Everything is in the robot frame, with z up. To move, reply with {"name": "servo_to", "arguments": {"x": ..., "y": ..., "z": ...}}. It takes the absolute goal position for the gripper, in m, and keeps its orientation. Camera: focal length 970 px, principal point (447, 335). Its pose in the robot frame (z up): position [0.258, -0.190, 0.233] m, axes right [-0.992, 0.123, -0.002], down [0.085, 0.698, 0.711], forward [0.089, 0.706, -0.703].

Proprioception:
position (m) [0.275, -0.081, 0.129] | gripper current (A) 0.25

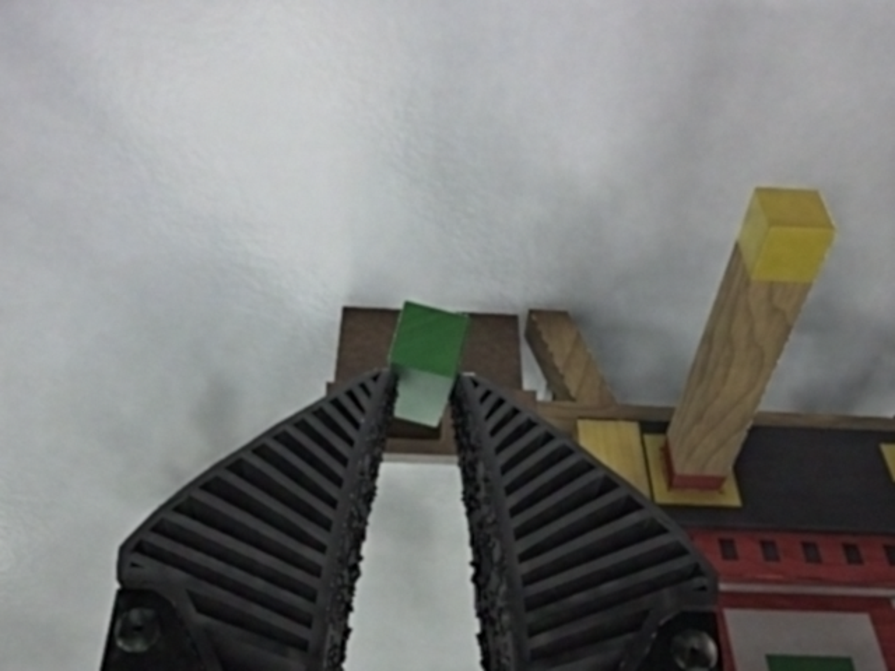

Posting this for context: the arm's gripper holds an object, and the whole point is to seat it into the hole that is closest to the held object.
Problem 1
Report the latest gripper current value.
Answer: 0.25 A
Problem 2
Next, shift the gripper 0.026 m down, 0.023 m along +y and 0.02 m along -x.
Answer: {"name": "servo_to", "arguments": {"x": 0.255, "y": -0.058, "z": 0.103}}
